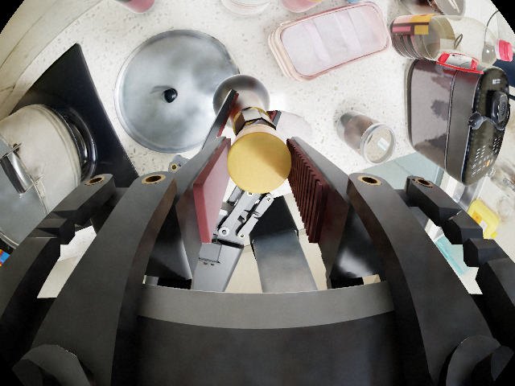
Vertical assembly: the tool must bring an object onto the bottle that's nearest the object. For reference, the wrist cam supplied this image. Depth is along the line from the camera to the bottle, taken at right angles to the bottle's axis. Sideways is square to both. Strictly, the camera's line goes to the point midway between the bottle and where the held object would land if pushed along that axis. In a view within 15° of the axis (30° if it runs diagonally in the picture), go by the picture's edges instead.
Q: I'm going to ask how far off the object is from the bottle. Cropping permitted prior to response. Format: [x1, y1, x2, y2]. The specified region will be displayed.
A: [200, 90, 310, 200]
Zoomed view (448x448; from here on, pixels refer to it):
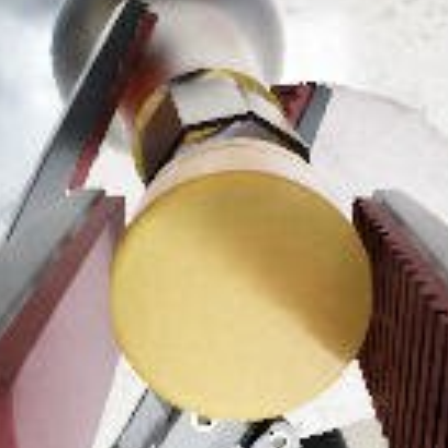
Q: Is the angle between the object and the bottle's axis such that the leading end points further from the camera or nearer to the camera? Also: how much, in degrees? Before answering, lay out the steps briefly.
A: If it were straight, the object would be seen about 24° from end-on
It's seen about 15° from end-on
Its back end leans 24 - 15 = 9° nearer to the camera, so its leading end points further from the camera
Answer: Further, 9°
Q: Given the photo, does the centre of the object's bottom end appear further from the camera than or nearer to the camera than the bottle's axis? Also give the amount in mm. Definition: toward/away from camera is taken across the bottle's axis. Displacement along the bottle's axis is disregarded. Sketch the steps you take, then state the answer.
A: Leading end at x=238, y=239, bottle at x=234, y=193
Gap along the axis ≈ 4.9 mm
Pushed straight on, it lands at x=233, y=228
Its miss has a component of 31.9 px further from the camera
Scale that way ≈ 5.65 px/mm
Offset = 31.9 / 5.65 = 5.6 mm
Answer: Further, 5.6 mm
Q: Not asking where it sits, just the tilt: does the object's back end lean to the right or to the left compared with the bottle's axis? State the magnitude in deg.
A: Left, 5°
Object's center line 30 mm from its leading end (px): x=240, y=299
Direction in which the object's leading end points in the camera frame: [0.00, -0.45, 0.89]
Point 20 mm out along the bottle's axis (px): x=255, y=238
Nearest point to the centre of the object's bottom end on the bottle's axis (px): x=238, y=203
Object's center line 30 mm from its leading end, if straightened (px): x=273, y=325
